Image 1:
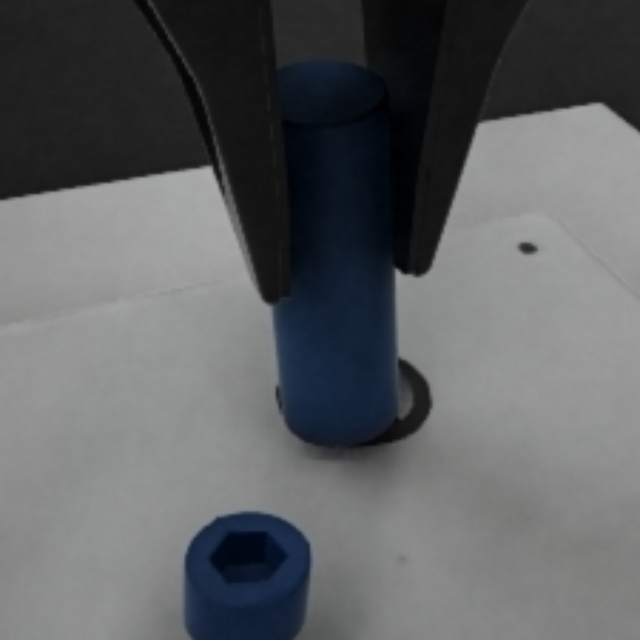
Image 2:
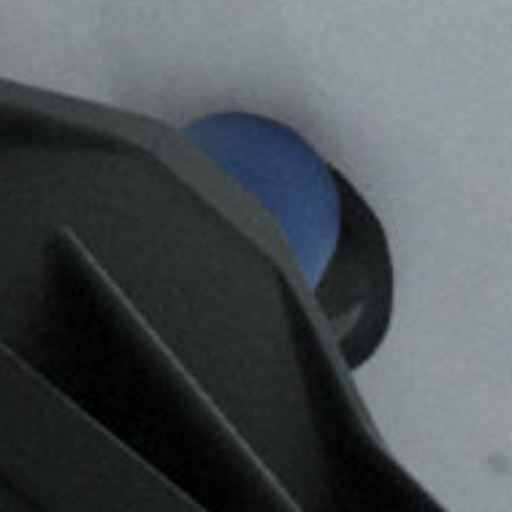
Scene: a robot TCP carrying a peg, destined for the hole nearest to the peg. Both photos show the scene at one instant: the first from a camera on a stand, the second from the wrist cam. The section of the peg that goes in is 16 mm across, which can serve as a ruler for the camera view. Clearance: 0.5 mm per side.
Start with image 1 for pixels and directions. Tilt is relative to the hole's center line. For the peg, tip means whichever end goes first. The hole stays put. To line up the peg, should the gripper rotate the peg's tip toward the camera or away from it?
Rotate the tip 3° toward the camera.

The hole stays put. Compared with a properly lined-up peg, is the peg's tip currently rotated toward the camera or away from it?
The tip is rotated 3° away from the camera.

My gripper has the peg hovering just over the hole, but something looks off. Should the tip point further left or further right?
Further left.

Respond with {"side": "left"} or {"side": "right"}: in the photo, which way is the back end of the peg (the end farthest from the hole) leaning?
{"side": "left"}

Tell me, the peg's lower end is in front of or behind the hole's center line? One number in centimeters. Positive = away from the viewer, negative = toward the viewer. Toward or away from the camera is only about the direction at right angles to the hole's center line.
-0.57
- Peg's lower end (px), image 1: (341, 408)
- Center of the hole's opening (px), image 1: (353, 393)
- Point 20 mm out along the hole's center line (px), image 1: (365, 278)
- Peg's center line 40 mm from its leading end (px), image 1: (323, 161)
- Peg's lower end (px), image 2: (241, 206)
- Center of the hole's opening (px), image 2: (262, 266)
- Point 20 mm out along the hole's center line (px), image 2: (187, 373)
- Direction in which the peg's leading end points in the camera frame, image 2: [0.33, -0.11, 0.94]
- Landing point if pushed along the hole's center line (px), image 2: (248, 197)
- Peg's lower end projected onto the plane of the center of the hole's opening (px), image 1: (340, 419)
